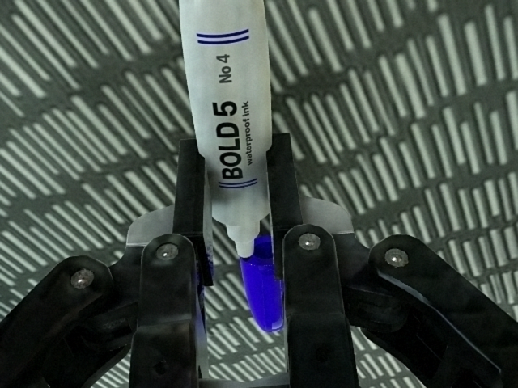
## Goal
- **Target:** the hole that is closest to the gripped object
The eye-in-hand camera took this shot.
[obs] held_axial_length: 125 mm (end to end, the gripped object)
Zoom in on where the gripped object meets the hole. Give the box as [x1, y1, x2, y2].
[210, 180, 330, 300]
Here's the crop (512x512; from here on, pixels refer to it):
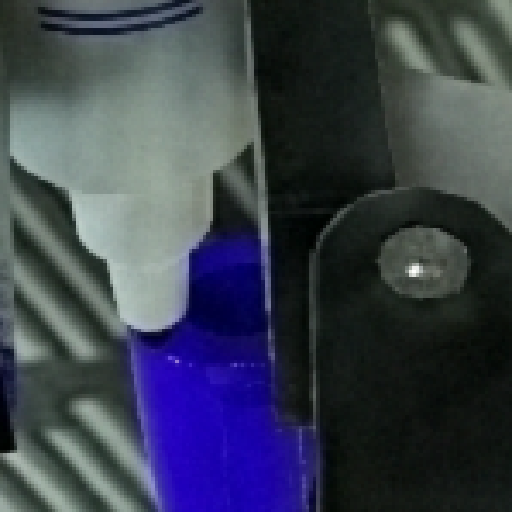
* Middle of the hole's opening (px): (245,300)
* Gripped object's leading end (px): (157,349)
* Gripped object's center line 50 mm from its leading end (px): (123,23)
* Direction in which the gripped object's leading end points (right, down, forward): [0.03, 0.57, 0.82]
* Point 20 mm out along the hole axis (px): (233,146)
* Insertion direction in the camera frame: [0.06, 0.75, 0.66]
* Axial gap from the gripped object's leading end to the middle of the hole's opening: 3.9 mm
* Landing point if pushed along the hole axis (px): (160,377)
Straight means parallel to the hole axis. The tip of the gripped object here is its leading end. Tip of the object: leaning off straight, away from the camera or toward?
Away
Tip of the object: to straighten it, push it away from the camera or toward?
Toward
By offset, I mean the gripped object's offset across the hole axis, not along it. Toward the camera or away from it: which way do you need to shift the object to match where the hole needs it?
Away
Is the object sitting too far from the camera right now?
No
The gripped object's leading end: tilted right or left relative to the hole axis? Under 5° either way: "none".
none
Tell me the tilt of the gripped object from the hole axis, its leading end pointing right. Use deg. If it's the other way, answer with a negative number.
-1
